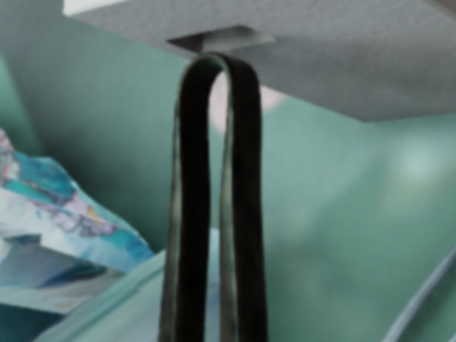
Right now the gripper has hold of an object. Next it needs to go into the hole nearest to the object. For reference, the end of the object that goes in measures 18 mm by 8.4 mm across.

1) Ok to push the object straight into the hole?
No. Turn the object 4 degrees clockwise, as seen from its tail end. Then guide it straight in.
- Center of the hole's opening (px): (219, 40)
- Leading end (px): (218, 54)
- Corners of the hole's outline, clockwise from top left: (162, 40), (241, 24), (278, 39), (200, 54)
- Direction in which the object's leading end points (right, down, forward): [0.02, -0.97, 0.22]
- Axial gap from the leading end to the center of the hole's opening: 3 mm
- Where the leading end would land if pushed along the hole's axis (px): (219, 40)
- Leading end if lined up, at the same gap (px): (219, 54)
